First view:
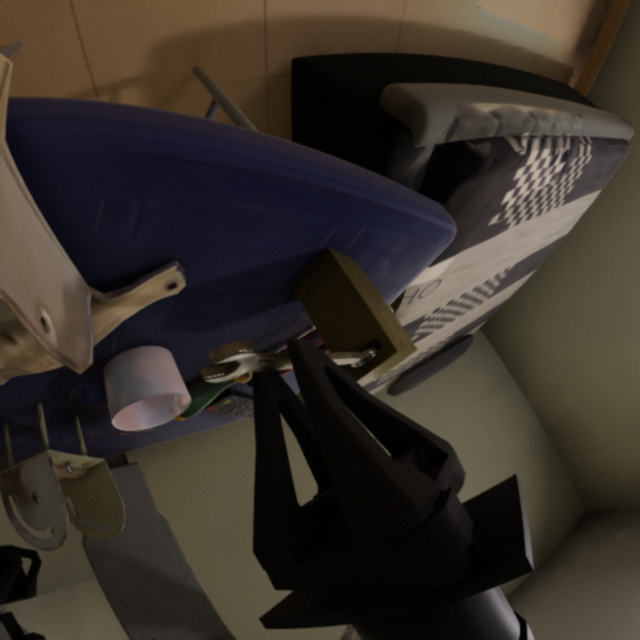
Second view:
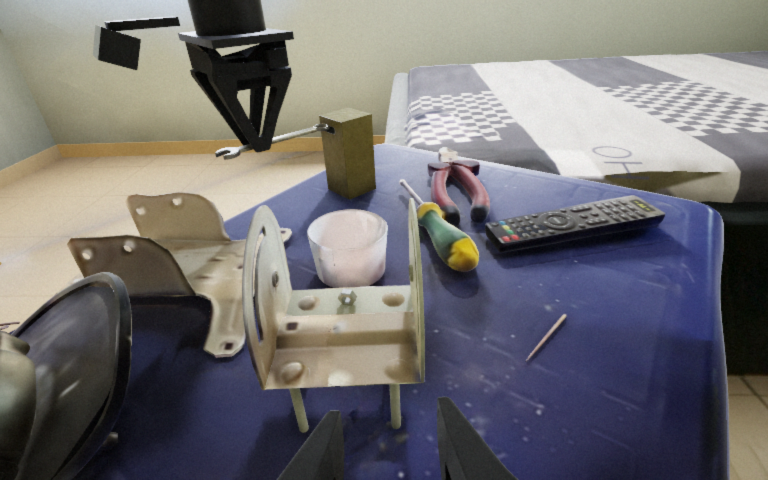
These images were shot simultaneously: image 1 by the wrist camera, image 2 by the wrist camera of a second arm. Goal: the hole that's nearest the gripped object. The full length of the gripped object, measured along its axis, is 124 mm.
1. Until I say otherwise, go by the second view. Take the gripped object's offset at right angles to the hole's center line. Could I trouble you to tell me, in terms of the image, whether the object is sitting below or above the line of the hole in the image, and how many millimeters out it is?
Above, 4.0 mm

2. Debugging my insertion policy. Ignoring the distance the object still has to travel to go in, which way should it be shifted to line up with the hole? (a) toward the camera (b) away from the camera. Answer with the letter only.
b
